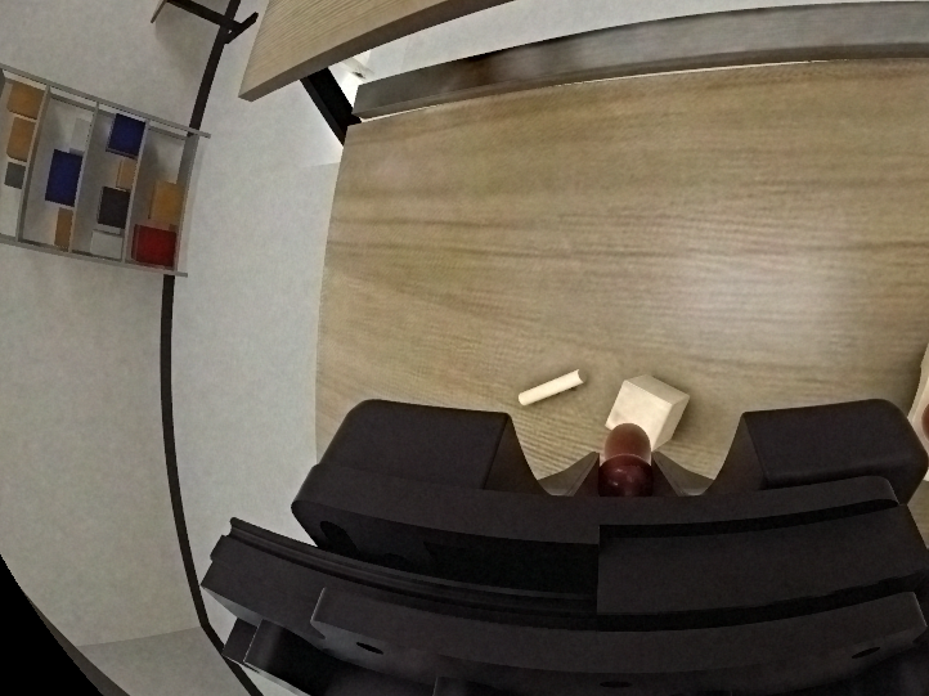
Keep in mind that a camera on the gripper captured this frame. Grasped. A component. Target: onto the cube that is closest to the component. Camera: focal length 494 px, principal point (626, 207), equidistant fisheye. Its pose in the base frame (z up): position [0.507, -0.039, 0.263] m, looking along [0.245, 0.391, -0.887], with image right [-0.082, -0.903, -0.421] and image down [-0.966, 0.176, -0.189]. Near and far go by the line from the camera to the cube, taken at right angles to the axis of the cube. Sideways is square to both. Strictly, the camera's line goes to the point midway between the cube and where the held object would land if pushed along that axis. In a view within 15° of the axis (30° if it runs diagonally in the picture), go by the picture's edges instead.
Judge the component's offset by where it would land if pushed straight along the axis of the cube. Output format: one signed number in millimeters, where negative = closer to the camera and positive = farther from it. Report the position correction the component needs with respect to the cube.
9.3

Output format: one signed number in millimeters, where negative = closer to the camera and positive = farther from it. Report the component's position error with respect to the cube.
-9.3

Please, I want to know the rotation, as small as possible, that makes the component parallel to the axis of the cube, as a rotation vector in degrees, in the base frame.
[-25, -1, 0]

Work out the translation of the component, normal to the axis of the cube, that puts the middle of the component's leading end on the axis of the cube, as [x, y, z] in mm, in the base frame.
[4.0, 12.2, 0.0]

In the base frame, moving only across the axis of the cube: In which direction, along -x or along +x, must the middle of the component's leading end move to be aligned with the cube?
+x

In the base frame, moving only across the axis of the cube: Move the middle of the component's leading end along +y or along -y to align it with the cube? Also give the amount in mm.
12.2 mm +y

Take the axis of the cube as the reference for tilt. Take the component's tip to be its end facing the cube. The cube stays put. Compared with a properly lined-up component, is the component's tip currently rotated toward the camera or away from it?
The tip is rotated 23° away from the camera.

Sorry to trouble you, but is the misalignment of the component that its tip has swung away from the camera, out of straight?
Yes

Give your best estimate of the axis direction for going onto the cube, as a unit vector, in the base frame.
[0.00, 0.00, -1.00]

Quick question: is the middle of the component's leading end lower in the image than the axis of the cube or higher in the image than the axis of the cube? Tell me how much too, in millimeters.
8.8 mm lower

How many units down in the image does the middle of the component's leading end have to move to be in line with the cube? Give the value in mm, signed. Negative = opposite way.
-8.8
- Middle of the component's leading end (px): (627, 441)
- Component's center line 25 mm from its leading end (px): (627, 455)
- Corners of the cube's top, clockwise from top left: (623, 379), (672, 405), (650, 453), (603, 426)
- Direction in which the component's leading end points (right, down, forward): [0.01, 0.26, 0.97]
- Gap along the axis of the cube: 38.2 mm
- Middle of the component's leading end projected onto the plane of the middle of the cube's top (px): (659, 423)
